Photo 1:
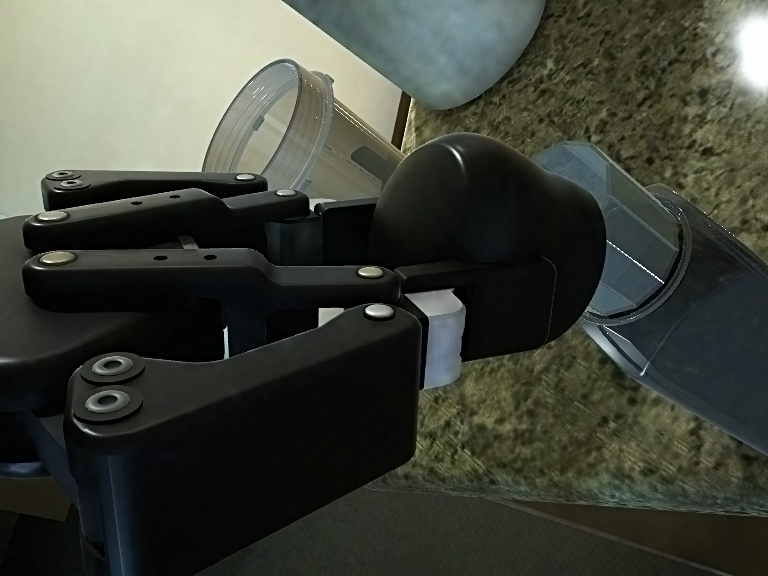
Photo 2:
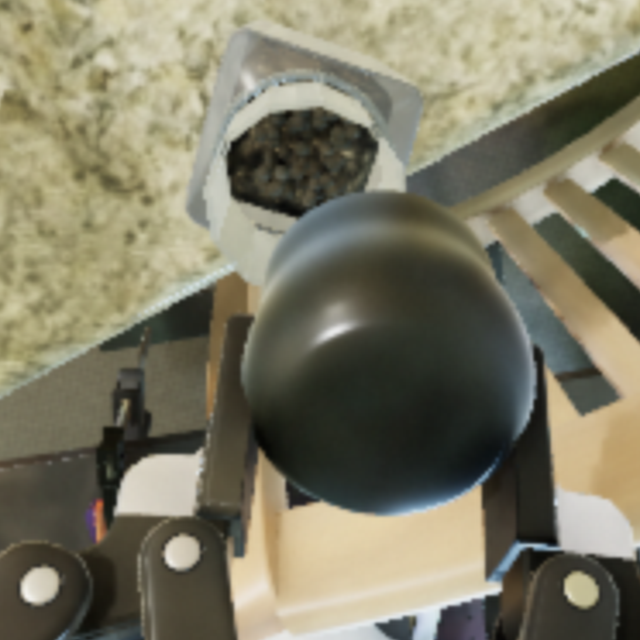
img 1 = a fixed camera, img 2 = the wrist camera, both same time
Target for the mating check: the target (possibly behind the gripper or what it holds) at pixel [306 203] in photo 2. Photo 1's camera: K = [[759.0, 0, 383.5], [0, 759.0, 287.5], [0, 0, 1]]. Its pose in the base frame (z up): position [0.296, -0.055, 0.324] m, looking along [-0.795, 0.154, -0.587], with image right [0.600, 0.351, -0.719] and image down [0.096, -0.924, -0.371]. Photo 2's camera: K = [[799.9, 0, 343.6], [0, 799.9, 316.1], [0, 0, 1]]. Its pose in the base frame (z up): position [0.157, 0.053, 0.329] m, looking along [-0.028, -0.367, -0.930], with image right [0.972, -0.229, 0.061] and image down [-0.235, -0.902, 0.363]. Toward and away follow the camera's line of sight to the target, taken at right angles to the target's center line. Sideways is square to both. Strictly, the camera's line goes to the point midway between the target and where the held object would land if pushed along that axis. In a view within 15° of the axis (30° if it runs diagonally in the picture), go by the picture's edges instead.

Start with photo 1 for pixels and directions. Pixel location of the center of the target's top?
(548, 203)

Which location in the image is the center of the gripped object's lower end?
(535, 262)

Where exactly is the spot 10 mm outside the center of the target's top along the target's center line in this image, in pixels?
(527, 187)

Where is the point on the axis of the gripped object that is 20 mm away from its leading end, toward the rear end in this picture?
(479, 242)

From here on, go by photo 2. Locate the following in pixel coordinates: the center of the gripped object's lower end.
(377, 299)

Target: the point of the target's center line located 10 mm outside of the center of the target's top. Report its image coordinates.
(307, 216)

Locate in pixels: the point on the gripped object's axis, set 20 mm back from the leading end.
(384, 354)

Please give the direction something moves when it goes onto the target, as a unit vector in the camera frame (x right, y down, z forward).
[-0.06, -0.36, 0.93]

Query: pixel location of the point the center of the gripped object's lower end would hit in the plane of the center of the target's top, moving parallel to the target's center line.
(374, 287)

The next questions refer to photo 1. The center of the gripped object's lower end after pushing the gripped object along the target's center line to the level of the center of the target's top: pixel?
(551, 273)

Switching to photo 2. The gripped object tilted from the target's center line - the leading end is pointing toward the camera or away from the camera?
toward

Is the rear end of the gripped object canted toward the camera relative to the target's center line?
no

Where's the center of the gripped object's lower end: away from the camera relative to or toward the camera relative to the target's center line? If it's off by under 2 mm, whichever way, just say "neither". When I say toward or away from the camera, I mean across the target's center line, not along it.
away

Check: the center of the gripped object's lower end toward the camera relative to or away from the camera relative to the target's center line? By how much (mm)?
20.2 mm away

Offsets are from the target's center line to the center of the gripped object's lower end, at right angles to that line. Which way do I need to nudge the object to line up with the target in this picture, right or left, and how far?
Left, 10.1 mm

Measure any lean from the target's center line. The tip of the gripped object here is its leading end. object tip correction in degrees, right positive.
-4

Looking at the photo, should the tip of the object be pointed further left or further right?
It should be pointed further left.

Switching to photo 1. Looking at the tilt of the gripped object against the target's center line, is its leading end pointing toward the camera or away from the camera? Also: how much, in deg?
1° toward
